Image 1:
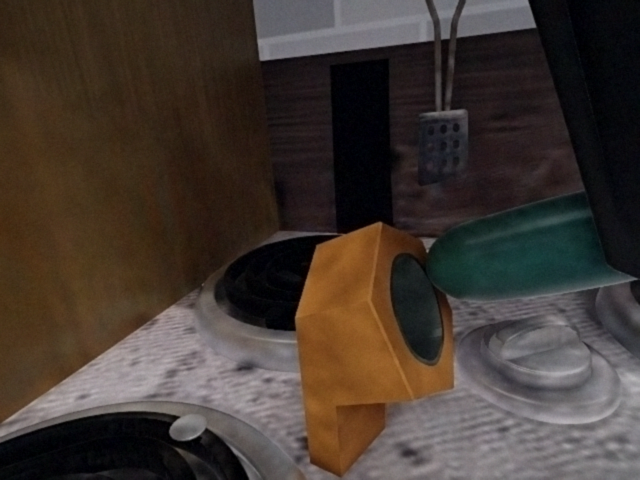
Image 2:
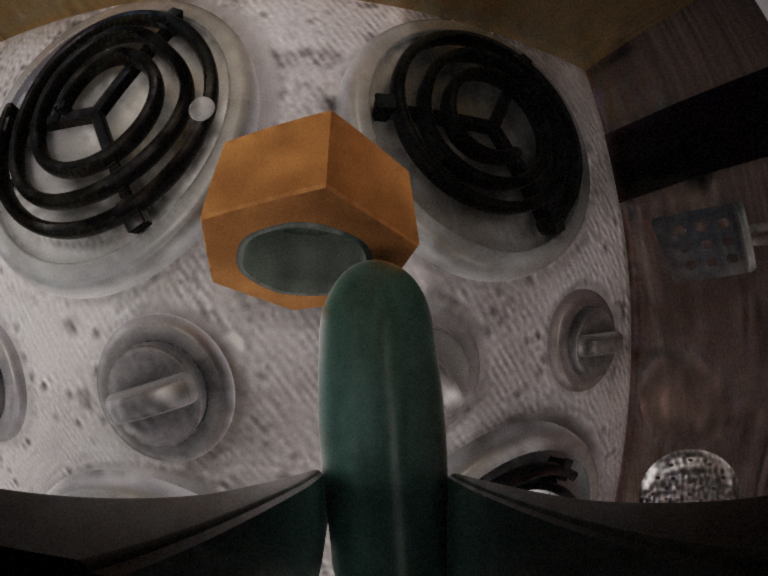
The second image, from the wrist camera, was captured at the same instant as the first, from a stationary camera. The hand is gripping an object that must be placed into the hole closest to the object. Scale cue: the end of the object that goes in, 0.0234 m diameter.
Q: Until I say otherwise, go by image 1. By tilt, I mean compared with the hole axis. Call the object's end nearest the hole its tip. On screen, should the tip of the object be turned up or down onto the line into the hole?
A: down

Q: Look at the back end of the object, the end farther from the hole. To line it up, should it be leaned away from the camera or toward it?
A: Toward it

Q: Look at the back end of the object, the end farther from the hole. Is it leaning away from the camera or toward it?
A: Away

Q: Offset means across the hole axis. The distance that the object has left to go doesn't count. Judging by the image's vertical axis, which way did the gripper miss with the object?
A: Up

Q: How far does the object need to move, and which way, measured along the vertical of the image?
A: 9 mm toward the bottom

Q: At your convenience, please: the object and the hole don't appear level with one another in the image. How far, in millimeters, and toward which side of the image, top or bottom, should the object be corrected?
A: Toward the bottom, 9 mm

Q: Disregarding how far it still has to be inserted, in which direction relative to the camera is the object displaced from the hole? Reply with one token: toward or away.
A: away

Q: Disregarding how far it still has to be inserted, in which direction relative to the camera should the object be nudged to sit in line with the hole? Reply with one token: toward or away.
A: toward

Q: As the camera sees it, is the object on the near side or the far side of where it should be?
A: the far side
